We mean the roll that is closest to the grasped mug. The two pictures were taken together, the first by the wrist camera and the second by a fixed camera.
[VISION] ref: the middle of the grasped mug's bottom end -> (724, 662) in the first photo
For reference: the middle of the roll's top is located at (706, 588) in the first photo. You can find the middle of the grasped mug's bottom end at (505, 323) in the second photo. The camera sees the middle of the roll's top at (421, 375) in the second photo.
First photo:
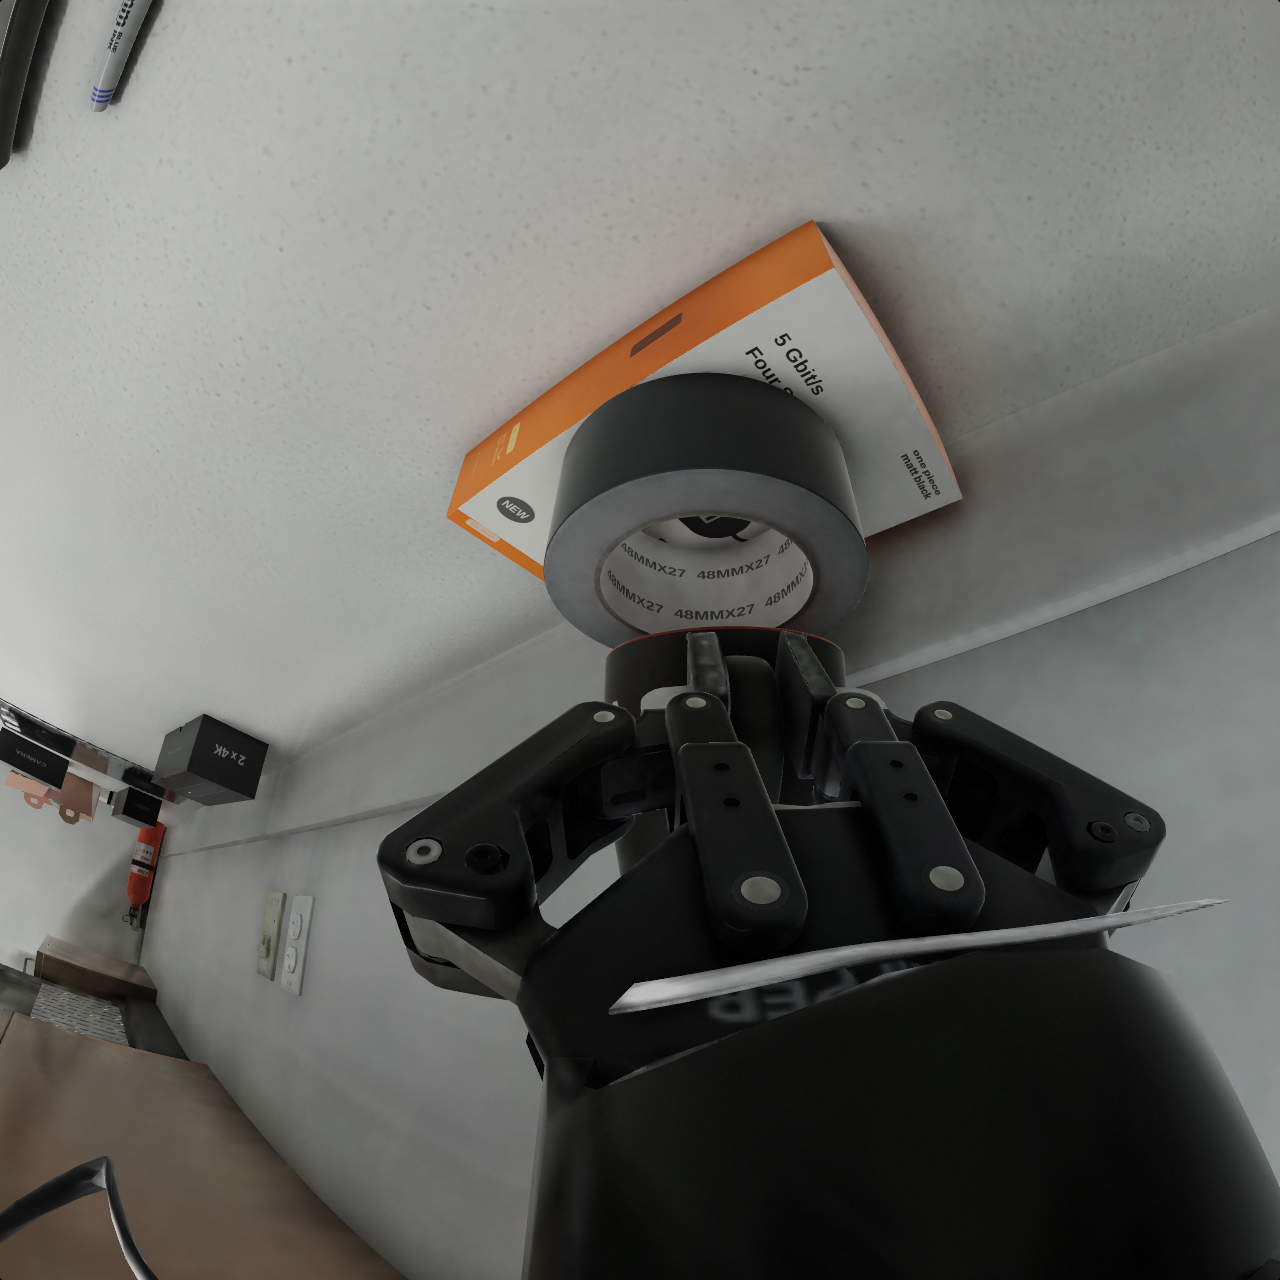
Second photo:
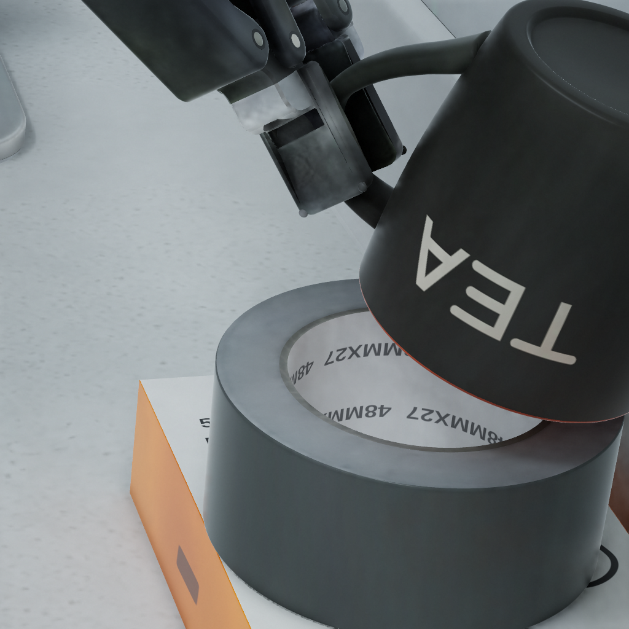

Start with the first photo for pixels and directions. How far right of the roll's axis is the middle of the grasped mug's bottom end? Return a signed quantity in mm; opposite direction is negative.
6
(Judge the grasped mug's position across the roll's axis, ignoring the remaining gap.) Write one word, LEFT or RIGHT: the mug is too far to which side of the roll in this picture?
RIGHT
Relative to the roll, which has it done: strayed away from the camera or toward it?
away
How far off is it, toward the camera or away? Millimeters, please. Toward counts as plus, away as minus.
-20 mm
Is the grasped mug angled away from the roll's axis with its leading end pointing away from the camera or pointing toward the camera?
Toward
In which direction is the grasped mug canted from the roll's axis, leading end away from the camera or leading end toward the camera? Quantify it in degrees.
Toward, 14°
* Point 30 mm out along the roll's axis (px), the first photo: (707, 661)
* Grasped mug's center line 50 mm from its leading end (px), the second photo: (575, 177)
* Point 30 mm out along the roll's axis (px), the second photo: (434, 281)
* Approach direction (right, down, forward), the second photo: [-0.10, 0.87, 0.48]
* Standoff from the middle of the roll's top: 19 mm
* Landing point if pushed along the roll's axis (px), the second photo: (496, 382)
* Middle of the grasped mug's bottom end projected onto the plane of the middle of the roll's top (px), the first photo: (723, 619)
